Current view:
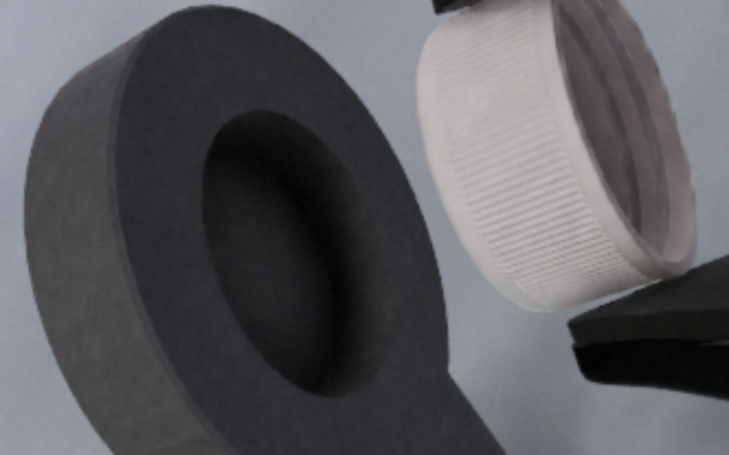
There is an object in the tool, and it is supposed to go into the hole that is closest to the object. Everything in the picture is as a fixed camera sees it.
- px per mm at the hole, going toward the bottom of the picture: 9.3
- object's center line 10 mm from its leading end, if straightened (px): (586, 131)
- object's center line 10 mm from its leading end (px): (588, 131)
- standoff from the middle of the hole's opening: 23.2 mm
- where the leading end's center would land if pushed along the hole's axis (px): (302, 249)
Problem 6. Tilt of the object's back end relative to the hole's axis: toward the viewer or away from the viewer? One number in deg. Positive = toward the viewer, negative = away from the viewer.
-3
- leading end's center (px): (490, 171)
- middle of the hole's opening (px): (304, 252)
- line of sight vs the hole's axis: 57 degrees
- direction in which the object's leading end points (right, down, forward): [-0.76, 0.25, 0.60]
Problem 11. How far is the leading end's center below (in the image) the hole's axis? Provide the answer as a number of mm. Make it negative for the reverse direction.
-0.4
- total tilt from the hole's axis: 3 degrees
